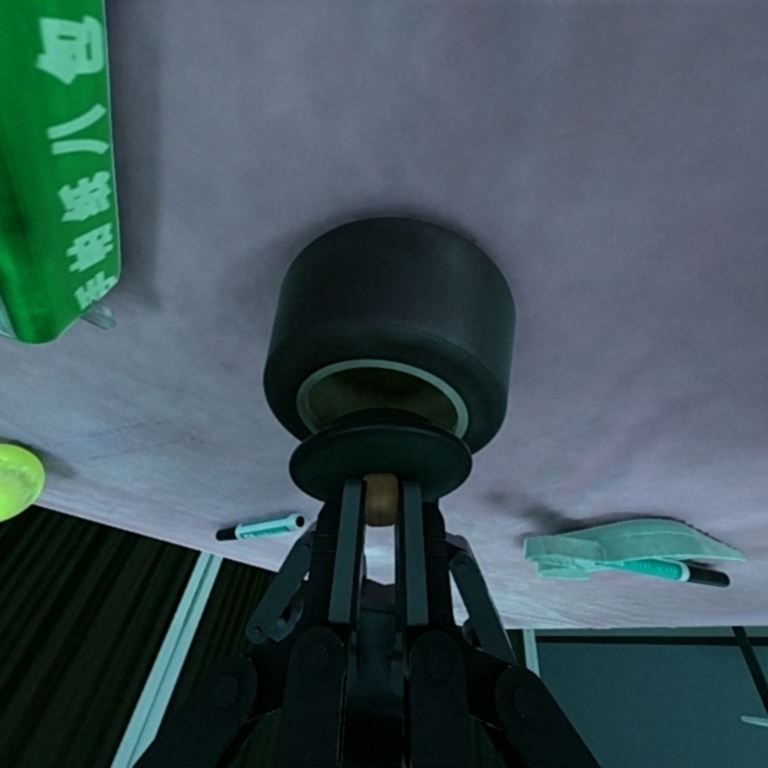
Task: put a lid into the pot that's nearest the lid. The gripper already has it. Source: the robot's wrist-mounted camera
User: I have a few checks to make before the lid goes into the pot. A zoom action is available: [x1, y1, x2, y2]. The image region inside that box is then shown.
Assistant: [190, 300, 490, 600]
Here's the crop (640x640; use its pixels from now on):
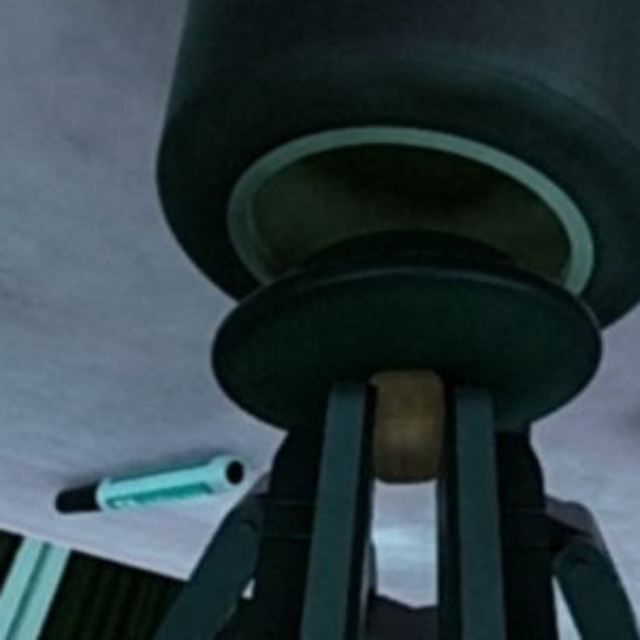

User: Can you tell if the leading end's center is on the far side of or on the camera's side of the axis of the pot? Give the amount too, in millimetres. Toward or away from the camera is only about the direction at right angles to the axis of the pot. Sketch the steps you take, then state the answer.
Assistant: Leading end at x=406, y=302, pot at x=406, y=254
Gap along the axis ≈ 5.5 mm
Pushed straight in, it lands at x=410, y=274
Its miss has a component of 19.7 px away from the camera
Scale that way ≈ 3.26 px/mm
Offset = 19.7 / 3.26 = 6.0 mm
Answer: 6.0 mm to the far side

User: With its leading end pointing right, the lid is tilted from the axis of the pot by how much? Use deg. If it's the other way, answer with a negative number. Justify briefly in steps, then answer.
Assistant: Leading end at x=406, y=302
20 mm back along its center line: x=409, y=417
If it were straight, that would be at x=389, y=416
The difference has a component of 20.0 px right
At about 6.62 px/mm, that's 20.0 / 6.62 = 3.0 mm
Its rear end leans asin(3.0 / 20) = 9° that way, so its leading end points left
Answer: -9

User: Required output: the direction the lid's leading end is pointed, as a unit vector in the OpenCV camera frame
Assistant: [-0.03, -0.77, 0.64]

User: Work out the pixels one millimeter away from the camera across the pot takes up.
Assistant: 3.4

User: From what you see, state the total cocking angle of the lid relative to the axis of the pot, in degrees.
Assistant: 9
